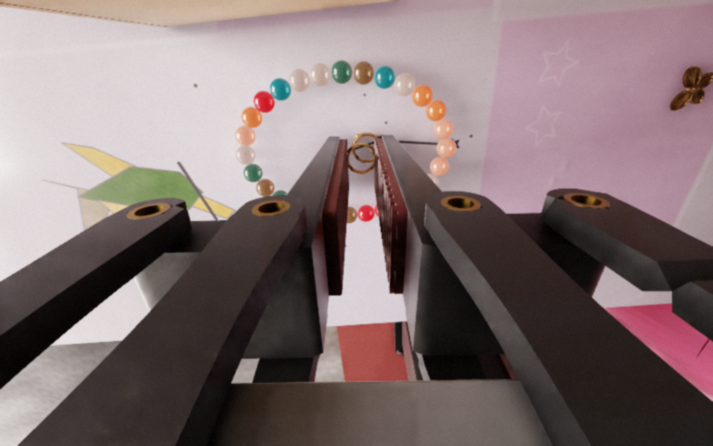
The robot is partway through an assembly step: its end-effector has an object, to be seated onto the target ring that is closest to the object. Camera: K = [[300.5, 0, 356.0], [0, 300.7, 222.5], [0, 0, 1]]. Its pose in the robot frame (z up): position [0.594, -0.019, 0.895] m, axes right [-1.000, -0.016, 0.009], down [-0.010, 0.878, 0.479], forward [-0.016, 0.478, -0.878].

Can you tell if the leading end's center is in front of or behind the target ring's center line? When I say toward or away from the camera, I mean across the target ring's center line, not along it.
behind
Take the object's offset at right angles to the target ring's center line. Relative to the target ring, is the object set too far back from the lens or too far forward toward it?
Too far back from the lens, 2.7 mm.
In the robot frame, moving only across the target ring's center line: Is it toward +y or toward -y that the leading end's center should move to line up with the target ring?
-y
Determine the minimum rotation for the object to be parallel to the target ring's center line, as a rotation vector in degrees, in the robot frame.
[-1, -1, 0]
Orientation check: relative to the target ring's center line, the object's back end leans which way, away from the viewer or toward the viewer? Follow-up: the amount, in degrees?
Hard to tell from this view: somewhere between 21 degrees toward and 9 degrees away. I'd look again from closer, or from another side.
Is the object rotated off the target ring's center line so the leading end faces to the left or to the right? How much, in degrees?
Can't tell exactly from this view: probably between 10 degrees left and 20 degrees right. A closer look or another angle would help.
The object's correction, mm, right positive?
2.2 mm
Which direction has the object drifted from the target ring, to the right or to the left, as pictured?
It has drifted to the left.
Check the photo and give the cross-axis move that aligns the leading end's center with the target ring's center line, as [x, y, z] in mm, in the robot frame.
[-1.8, -3.0, 0.0]
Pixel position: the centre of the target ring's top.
(366, 147)
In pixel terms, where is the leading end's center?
(362, 157)
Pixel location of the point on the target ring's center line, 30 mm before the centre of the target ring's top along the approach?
(370, 172)
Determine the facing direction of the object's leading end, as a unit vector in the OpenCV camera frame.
[0.00, -0.46, 0.89]
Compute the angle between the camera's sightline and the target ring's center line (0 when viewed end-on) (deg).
15 degrees
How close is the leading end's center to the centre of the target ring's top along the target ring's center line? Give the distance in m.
Unclear when looking along the axis: about 0.0000 to 0.0080 m. A look from the side would help.
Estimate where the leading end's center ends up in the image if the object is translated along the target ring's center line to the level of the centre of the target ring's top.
(361, 155)
